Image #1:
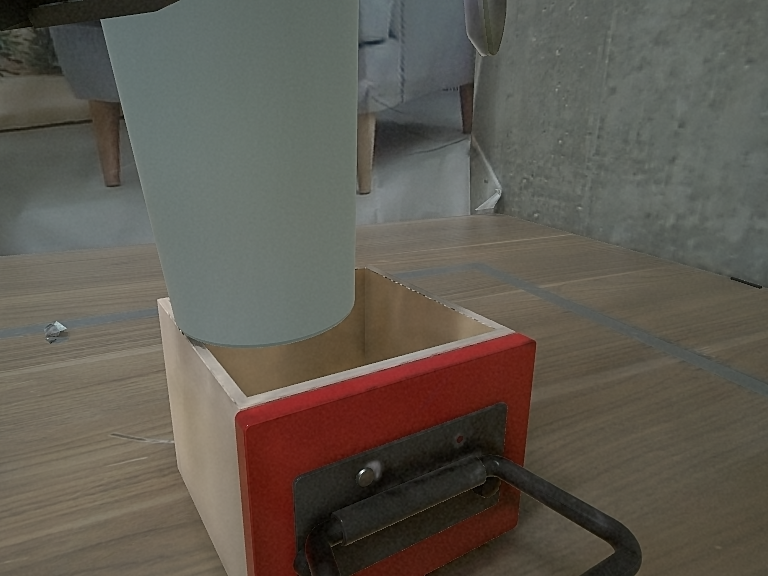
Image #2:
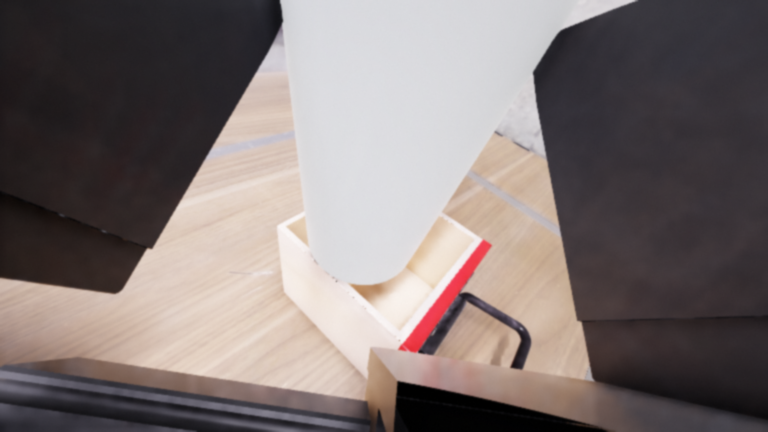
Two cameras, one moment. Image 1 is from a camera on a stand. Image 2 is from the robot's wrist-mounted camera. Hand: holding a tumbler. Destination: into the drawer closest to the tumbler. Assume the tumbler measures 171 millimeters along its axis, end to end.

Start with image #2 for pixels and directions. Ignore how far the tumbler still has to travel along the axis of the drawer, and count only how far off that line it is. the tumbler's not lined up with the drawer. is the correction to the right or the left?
to the right
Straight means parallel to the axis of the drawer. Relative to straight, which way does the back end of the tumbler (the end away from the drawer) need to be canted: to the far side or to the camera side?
Far side
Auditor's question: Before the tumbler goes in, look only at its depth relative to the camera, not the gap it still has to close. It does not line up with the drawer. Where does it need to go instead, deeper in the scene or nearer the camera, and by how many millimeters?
Deeper in the scene, 15.7 mm
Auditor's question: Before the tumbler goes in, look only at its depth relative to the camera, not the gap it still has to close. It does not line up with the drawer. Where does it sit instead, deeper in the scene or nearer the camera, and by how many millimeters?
Nearer the camera, 15.7 mm
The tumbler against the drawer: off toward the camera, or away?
toward the camera
